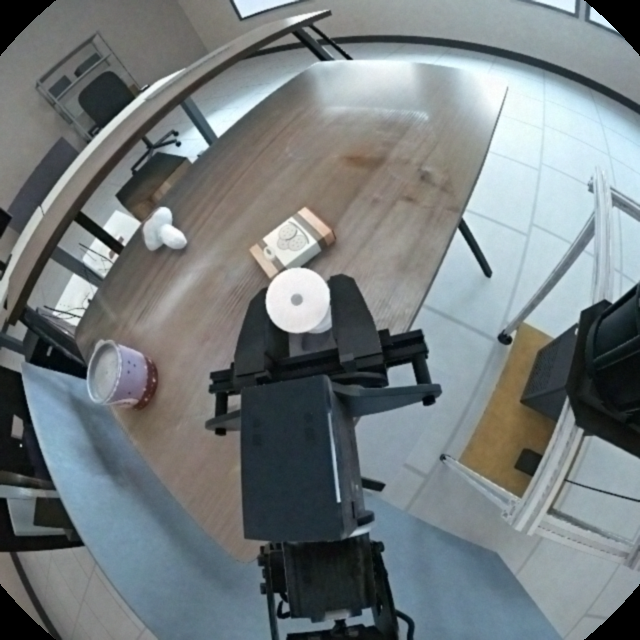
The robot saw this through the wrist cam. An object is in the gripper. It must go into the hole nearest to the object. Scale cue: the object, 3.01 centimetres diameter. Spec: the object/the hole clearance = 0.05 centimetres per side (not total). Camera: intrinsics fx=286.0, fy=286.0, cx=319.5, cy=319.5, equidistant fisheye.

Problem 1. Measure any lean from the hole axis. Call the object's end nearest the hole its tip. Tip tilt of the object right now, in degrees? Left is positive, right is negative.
+6°
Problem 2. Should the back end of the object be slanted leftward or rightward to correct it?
It should be slanted leftward.
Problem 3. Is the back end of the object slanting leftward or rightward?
It slants rightward.
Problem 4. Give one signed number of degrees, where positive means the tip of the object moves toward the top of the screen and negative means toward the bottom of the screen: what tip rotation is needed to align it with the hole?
-19
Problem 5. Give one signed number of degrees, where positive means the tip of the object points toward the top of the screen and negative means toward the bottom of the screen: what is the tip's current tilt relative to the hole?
19
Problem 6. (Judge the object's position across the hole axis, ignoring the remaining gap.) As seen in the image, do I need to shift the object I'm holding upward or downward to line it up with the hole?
downward
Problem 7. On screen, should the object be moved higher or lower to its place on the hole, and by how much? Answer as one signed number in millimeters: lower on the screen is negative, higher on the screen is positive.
-8 mm
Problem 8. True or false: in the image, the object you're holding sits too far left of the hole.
False
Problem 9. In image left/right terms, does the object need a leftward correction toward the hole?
Yes
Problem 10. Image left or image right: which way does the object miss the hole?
Image right
